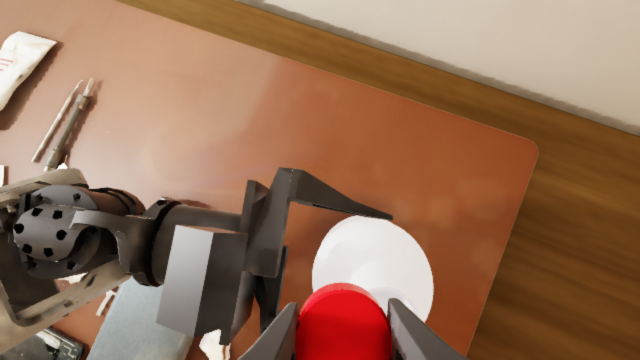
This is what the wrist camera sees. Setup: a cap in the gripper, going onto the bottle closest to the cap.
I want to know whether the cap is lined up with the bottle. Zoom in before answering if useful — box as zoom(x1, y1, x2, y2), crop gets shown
zoom(220, 120, 460, 360)
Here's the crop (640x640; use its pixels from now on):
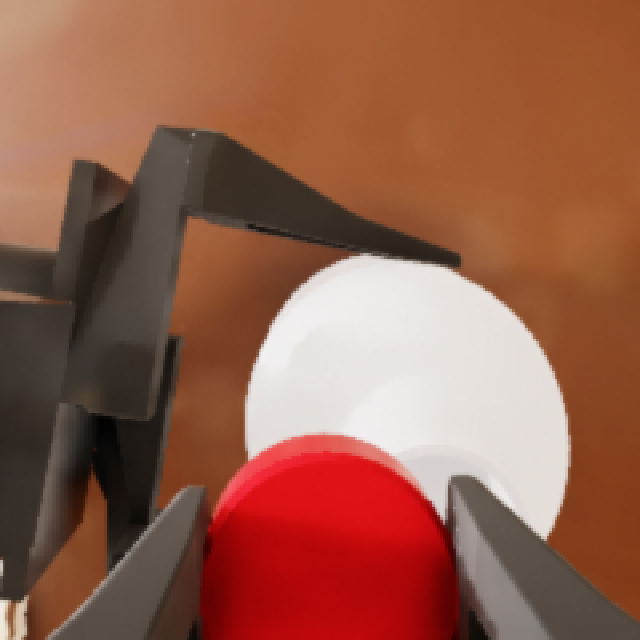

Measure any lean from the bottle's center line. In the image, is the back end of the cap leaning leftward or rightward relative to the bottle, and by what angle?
Rightward, 4°

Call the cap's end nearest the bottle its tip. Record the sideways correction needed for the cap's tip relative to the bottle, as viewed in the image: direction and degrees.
Right, 4°
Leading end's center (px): [325, 556]
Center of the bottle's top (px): [439, 537]
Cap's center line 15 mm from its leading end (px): [329, 592]
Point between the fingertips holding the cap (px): [326, 524]
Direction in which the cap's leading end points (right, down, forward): [0.03, 0.17, 0.98]
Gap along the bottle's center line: 6.0 mm
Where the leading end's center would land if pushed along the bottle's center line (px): [326, 542]
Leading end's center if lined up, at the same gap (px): [444, 551]
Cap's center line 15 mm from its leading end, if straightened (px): [321, 597]
